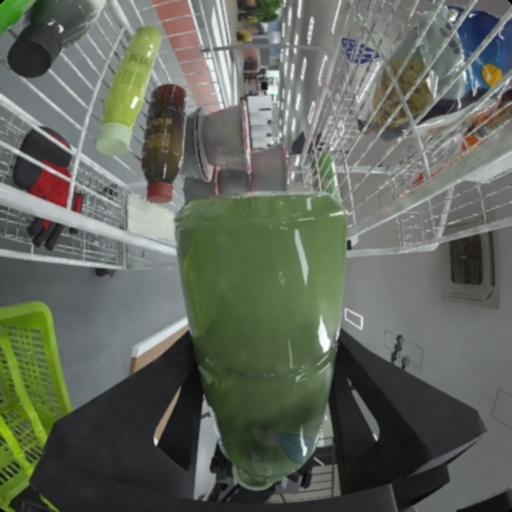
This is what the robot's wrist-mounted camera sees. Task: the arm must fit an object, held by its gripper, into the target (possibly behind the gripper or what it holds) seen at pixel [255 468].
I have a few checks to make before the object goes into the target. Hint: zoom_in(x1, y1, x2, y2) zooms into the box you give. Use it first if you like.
zoom_in(220, 382, 350, 512)
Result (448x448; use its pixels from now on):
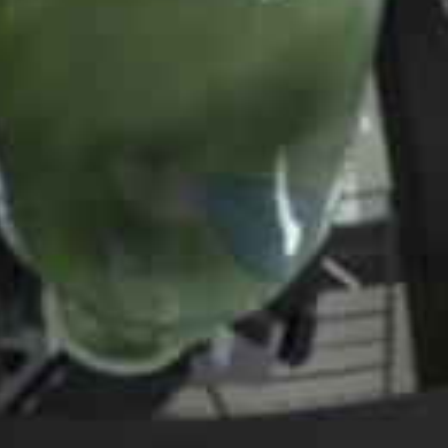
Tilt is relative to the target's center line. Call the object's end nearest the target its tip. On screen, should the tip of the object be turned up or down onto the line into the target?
up
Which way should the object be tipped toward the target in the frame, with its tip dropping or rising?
rising
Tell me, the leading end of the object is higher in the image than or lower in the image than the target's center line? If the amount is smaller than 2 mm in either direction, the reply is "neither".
neither
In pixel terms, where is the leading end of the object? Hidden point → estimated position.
(170,292)
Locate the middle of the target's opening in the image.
(123,297)
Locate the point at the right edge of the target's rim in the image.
(197,295)
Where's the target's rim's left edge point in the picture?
(50,297)
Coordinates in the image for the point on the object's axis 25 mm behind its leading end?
(169,235)
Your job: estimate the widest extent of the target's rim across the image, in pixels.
145
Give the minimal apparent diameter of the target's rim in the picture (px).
125
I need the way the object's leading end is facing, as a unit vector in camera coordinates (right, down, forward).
[0.05, 0.96, 0.28]
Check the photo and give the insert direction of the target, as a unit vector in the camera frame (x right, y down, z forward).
[0.06, 0.86, 0.51]
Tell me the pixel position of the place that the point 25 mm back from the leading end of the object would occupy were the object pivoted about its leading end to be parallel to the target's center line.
(168,267)
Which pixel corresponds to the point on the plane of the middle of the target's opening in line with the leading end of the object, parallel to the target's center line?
(171,297)
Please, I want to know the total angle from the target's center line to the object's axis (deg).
14
